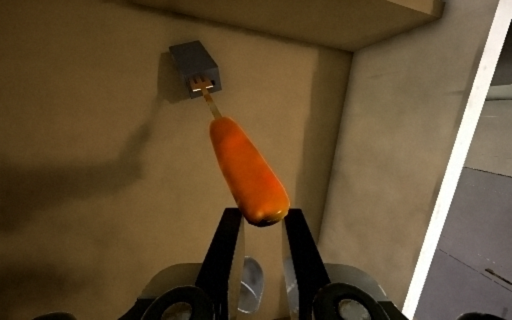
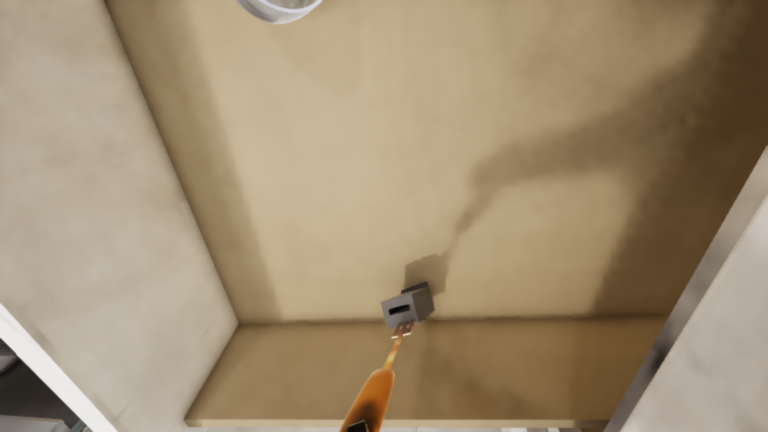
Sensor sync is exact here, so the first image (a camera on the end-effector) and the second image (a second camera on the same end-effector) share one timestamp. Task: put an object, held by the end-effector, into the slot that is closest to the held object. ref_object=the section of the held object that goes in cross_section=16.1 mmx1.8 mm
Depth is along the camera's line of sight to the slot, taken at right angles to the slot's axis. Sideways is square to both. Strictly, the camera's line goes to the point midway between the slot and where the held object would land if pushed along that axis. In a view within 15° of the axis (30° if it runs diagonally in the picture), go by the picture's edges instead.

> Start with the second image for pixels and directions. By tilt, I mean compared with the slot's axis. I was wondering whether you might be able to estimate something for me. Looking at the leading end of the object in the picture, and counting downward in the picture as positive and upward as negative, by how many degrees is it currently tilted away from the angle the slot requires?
-14°

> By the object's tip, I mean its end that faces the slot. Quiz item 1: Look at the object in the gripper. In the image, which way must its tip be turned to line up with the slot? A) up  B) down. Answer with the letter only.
B

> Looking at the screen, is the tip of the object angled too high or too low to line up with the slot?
Too high

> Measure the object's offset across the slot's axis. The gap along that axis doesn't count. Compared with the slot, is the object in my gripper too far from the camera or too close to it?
It's too close to the camera.

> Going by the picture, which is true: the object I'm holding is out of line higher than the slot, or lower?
lower

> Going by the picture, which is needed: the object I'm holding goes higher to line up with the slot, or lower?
higher
